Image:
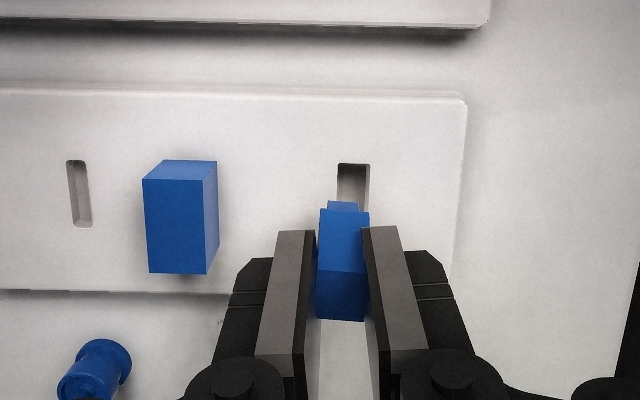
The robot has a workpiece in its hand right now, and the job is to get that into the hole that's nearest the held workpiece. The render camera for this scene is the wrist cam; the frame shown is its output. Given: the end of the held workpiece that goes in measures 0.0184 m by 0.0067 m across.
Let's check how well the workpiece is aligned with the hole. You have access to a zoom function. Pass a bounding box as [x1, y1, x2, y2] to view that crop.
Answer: [250, 170, 440, 360]
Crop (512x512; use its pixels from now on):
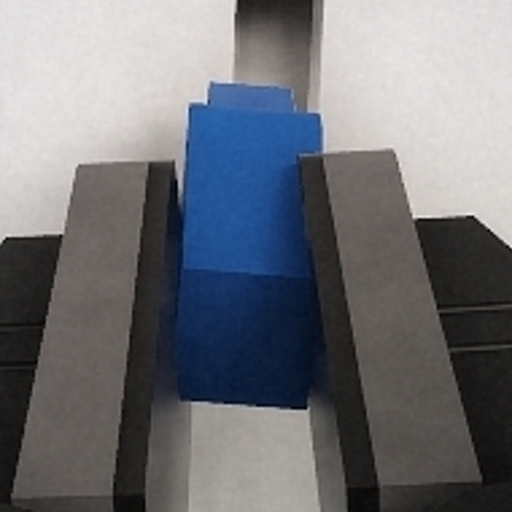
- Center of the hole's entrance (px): [276, 91]
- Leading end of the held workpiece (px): [240, 191]
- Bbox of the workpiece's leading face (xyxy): [190, 81, 292, 295]
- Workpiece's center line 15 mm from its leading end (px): [242, 270]
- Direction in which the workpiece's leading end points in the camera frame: [0.02, -0.31, 0.95]
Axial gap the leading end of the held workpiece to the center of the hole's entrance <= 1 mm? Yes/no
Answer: No
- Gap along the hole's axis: 9.9 mm
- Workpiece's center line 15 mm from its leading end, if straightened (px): [245, 270]
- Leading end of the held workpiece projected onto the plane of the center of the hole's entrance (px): [238, 148]
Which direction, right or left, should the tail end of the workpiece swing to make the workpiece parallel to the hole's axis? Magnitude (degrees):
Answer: 1° right
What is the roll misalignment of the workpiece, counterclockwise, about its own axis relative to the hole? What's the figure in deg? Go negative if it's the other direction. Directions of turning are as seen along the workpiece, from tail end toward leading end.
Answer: -4
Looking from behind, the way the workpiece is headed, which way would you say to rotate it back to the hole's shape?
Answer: Counterclockwise.
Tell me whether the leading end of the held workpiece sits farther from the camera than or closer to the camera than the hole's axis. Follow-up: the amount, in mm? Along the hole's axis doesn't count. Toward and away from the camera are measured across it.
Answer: 4.9 mm farther
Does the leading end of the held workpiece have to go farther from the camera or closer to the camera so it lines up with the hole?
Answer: Closer
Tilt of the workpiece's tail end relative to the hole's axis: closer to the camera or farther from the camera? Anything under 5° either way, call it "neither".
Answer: neither
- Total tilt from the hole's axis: 1°
